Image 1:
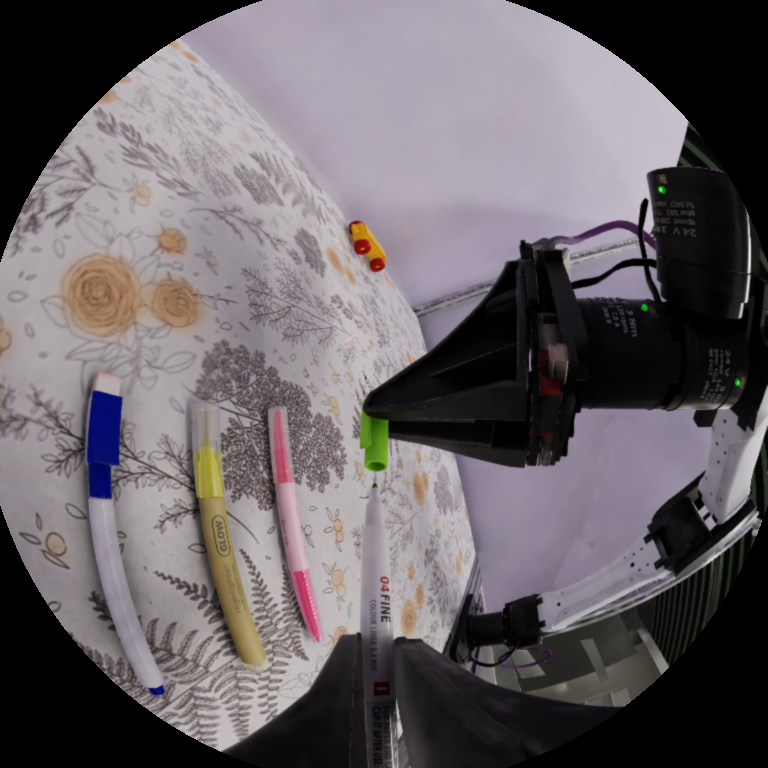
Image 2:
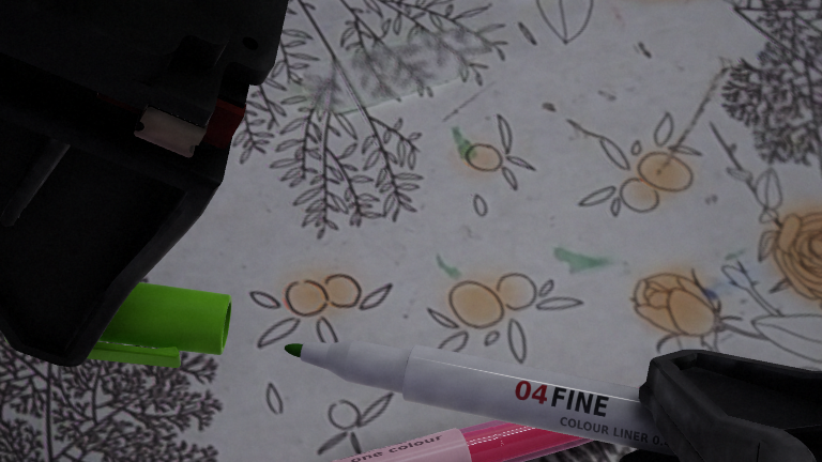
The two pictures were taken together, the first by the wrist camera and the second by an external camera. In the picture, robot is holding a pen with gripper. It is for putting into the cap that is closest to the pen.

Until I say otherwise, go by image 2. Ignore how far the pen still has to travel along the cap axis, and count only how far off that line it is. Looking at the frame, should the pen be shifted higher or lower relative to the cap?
Higher
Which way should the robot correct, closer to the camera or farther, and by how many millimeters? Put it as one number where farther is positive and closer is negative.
+5 mm
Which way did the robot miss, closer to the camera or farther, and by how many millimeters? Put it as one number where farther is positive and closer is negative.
-5 mm
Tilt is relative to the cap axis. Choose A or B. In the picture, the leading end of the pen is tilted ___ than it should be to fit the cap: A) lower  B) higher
B
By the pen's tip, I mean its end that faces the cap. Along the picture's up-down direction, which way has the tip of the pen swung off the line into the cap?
Upward
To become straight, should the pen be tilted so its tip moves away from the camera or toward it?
It should be tilted so its tip moves toward the camera.
